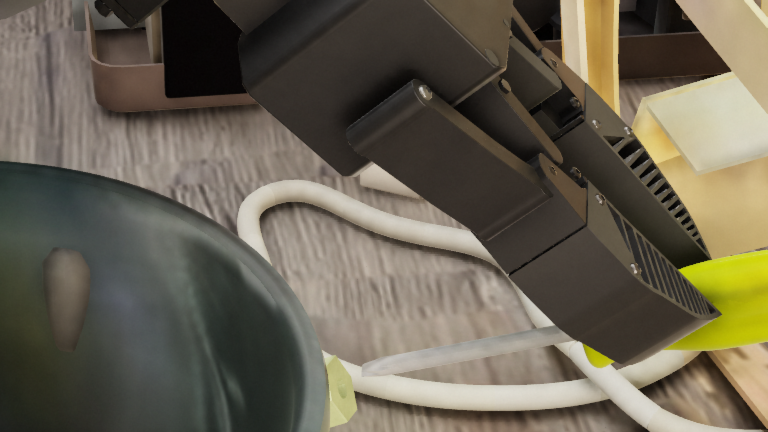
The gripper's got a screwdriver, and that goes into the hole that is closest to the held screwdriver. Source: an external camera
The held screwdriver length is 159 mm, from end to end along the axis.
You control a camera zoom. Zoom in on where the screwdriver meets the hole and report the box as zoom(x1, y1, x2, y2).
zoom(290, 270, 450, 430)
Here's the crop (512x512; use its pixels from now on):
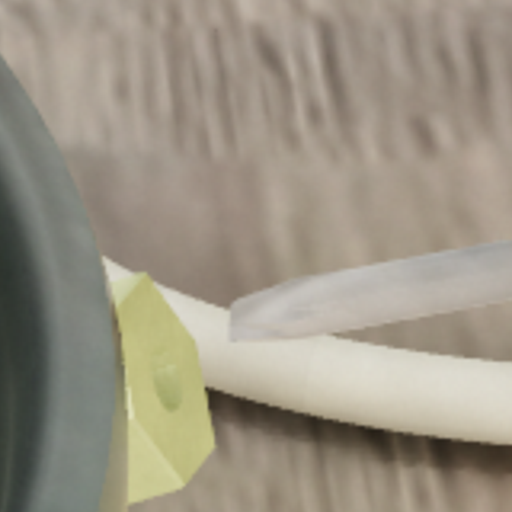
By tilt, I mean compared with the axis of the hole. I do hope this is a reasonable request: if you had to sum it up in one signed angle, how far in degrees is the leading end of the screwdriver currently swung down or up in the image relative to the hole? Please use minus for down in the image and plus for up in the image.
+6°
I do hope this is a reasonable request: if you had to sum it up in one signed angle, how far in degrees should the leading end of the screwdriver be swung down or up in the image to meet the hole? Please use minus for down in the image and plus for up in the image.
-6°
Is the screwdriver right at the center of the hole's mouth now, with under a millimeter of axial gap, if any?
No
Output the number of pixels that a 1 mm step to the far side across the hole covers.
3.8
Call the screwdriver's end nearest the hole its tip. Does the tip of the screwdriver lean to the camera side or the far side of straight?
It leans to the camera side, by 5°.
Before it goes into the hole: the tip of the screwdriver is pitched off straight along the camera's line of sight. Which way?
Toward the lens
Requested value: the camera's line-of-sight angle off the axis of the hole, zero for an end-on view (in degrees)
68
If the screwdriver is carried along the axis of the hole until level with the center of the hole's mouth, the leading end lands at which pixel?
(153, 344)
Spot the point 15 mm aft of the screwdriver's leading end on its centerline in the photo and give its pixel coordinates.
(377, 294)
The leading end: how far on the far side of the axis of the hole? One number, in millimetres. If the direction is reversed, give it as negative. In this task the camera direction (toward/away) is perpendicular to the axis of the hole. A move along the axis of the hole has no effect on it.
-0.4
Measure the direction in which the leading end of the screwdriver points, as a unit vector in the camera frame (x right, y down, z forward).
[-0.95, 0.20, 0.25]
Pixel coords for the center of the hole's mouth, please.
(165, 378)
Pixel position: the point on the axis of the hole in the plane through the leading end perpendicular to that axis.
(242, 355)
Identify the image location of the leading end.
(230, 321)
